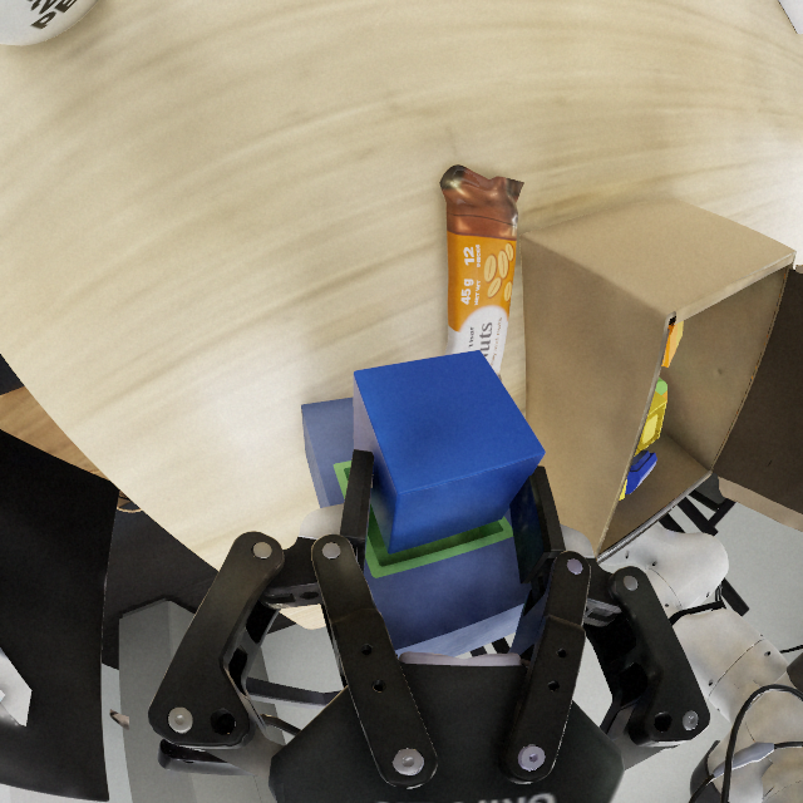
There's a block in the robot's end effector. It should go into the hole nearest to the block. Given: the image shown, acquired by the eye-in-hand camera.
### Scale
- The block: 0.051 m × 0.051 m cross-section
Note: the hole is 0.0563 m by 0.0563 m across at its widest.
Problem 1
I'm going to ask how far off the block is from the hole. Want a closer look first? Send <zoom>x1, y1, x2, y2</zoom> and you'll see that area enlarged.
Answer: <zoom>180, 310, 510, 640</zoom>
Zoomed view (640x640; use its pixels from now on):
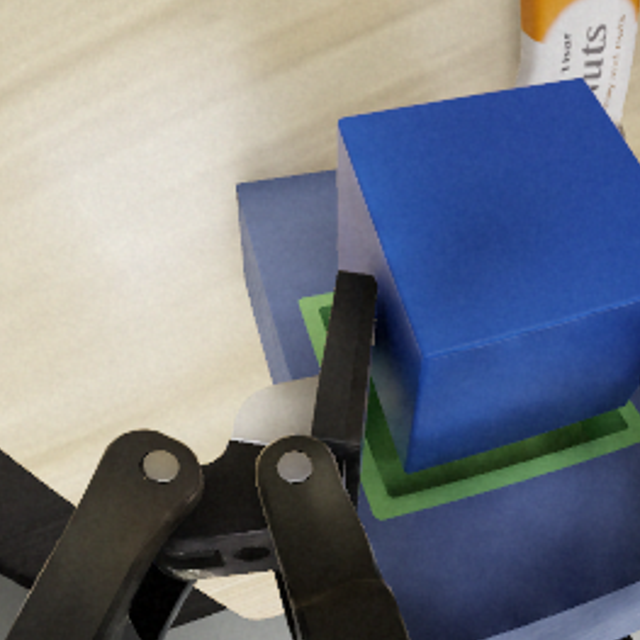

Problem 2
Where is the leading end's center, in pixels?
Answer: (478, 340)

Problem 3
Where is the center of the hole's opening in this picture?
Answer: (467, 368)

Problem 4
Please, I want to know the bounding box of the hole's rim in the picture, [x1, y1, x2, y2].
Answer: [317, 267, 630, 499]

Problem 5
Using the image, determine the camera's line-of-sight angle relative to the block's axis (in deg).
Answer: 30°

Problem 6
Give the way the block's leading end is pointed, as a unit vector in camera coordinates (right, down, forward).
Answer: [-0.09, 0.66, 0.75]

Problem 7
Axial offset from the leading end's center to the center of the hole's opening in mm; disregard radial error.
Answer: 9.9 mm

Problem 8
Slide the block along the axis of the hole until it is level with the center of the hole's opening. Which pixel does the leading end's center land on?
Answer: (473, 369)

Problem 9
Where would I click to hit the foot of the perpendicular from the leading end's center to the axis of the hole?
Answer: (472, 339)

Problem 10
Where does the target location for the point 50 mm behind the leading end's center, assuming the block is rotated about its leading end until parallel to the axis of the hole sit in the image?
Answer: (511, 153)

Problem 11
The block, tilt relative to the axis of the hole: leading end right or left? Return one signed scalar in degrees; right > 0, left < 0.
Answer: -3

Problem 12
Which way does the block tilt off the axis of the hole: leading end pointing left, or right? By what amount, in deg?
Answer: Left, 3°

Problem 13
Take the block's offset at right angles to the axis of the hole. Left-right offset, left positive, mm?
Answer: -1.5 mm

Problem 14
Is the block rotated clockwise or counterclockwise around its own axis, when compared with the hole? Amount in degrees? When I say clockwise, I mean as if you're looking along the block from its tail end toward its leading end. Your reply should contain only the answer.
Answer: 0°

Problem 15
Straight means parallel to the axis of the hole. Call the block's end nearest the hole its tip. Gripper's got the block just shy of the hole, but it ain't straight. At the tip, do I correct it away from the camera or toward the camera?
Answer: Toward

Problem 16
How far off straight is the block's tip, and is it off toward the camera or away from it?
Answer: 13°, away from the camera
